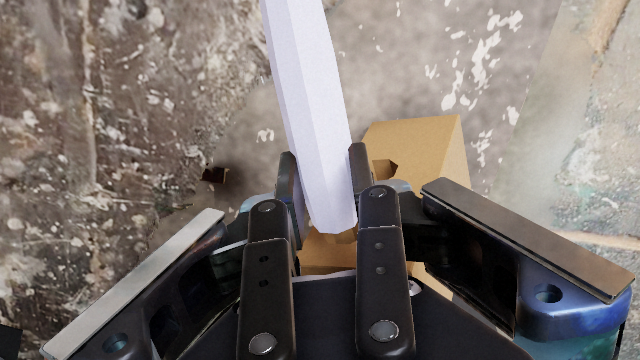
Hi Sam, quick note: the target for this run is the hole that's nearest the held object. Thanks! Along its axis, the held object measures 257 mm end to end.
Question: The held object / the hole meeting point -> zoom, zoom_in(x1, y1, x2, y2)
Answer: zoom_in(240, 0, 540, 300)
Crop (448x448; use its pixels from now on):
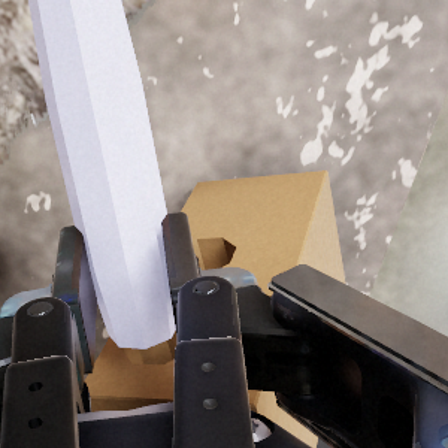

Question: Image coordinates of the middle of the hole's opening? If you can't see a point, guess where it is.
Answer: (160,338)

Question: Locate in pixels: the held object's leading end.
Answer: (143,328)

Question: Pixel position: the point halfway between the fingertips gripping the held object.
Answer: (128,251)

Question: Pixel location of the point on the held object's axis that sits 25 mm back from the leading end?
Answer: (127,249)

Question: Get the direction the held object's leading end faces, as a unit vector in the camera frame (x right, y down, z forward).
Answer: [0.19, 0.86, 0.46]

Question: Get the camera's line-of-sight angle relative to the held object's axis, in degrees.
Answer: 57

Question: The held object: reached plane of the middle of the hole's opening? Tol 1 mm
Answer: no

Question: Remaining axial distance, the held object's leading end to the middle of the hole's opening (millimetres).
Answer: 11.4 mm

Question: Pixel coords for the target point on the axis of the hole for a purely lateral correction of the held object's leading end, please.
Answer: (150,307)

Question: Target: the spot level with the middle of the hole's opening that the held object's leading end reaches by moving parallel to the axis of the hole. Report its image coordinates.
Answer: (154,359)

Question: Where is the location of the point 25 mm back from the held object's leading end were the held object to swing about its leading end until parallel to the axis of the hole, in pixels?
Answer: (118,253)

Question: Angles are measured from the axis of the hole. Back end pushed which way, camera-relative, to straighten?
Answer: Toward the camera.

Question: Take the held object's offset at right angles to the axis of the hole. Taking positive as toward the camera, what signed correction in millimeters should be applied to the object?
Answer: -8.9 mm

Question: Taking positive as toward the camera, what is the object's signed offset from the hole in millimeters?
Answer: +8.9 mm
